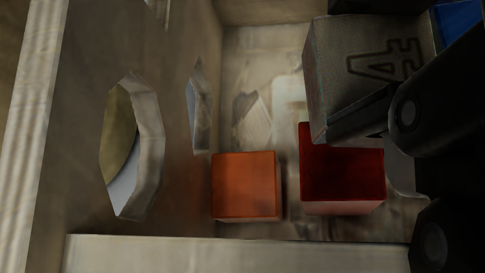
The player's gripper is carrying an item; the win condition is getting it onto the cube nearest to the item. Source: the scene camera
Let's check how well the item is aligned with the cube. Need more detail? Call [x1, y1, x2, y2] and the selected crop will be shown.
[225, 0, 485, 260]
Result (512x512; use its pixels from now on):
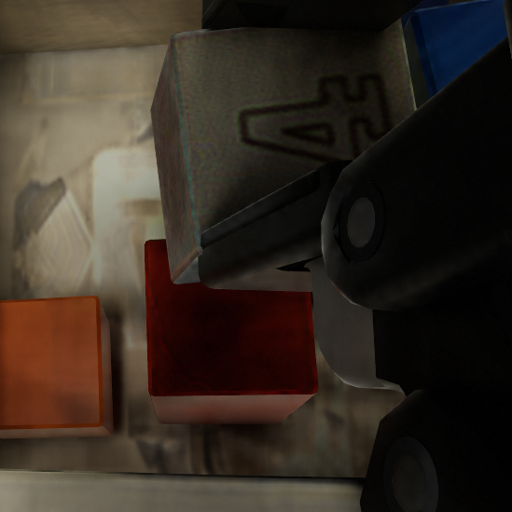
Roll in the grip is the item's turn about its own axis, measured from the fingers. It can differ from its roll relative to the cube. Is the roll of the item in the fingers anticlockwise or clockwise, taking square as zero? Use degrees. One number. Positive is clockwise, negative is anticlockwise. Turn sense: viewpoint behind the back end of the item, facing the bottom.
-8
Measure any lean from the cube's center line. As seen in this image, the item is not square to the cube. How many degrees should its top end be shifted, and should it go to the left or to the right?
9 degrees, to the left
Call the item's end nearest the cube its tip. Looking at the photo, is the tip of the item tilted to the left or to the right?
To the left.
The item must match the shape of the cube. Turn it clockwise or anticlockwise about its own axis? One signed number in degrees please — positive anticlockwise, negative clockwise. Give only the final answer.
-5
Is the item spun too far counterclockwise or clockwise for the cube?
Counterclockwise
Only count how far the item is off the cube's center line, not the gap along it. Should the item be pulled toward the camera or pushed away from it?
pulled
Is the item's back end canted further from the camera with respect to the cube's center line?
No
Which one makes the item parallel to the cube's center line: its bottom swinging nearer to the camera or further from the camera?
Nearer
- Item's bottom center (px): [252, 184]
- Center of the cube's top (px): [228, 313]
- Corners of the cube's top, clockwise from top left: [143, 238], [306, 230], [320, 394], [147, 396]
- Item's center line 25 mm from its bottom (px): [294, 134]
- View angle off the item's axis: 19°
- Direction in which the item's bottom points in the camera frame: [0.05, 0.16, 0.99]
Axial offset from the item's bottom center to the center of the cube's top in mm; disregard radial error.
Hard to tell when looking along the axis: roughly 17 to 33 mm. A look from the side would settle it.
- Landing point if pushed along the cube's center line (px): [244, 224]
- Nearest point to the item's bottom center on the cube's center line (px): [234, 285]
